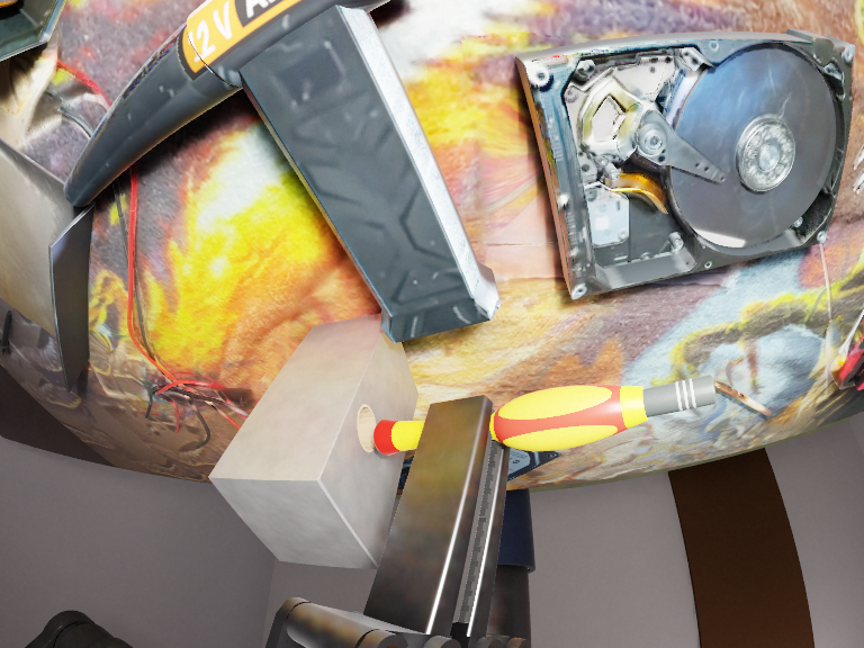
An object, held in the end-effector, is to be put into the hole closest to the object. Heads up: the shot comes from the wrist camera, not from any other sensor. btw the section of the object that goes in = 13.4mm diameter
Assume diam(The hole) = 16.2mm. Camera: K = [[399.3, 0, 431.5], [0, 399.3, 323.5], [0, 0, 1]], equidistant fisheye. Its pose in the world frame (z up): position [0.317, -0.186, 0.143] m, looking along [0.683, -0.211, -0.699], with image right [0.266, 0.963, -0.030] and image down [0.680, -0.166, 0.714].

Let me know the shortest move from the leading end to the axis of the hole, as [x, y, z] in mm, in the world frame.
[-1.7, 0.0, -3.5]

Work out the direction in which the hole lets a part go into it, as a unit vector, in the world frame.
[0.00, -1.00, 0.00]

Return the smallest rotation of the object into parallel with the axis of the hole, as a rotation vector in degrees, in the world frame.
[-13, 0, -20]

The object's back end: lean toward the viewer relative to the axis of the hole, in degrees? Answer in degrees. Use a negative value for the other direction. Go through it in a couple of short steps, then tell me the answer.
If it were straight, the object would be seen about 69° from end-on
It's seen about 45° from end-on
Its back end leans 69 - 45 = 24° toward the viewer, so its leading end points away from the viewer
Answer: 24

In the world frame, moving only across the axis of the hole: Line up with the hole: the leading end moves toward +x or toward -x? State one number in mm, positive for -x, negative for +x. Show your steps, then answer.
Move toward the bottom of the picture ≈ -3.9 mm, along [0.51, 0.00, 0.86]
Move away from the viewer ≈ 0.3 mm, along [0.86, 0.00, -0.51]
x: -3.9 × 0.51 + 0.3 × 0.86 = -1.7 mm
Answer: 1.7

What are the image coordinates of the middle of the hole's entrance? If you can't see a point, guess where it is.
(367,428)

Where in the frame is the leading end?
(384,437)

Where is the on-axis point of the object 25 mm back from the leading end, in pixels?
(437,433)

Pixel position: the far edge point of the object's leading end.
(396,436)

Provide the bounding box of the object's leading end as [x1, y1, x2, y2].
[371, 419, 396, 454]

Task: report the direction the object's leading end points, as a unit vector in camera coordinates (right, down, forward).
[-0.78, 0.23, 0.58]

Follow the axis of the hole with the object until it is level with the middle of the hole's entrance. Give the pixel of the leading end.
(368,438)

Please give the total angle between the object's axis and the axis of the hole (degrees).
24
